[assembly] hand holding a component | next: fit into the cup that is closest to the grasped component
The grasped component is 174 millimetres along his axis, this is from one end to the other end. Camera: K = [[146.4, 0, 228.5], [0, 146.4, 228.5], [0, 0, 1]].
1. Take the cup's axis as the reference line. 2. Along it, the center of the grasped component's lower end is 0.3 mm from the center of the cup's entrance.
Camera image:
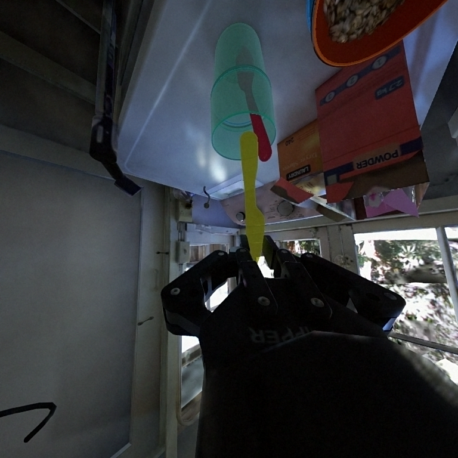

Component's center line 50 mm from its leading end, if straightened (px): (250, 169)
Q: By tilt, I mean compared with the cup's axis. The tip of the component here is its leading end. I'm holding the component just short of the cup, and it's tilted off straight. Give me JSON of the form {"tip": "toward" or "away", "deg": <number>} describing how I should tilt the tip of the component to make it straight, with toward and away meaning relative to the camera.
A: {"tip": "away", "deg": 5}
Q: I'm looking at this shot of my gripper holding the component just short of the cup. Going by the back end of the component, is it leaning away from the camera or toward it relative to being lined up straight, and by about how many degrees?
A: Away from the camera, 5°
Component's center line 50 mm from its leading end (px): (250, 171)
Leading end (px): (248, 131)
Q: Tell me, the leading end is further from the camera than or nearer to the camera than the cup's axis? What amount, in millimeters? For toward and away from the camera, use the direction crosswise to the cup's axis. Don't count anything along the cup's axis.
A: Nearer, 15.9 mm
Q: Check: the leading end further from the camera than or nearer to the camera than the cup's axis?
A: Nearer
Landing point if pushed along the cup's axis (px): (248, 131)
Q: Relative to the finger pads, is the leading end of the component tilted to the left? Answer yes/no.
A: Yes
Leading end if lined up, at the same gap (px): (243, 141)
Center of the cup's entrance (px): (243, 141)
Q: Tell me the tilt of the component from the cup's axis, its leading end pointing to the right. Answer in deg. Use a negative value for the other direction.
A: 1
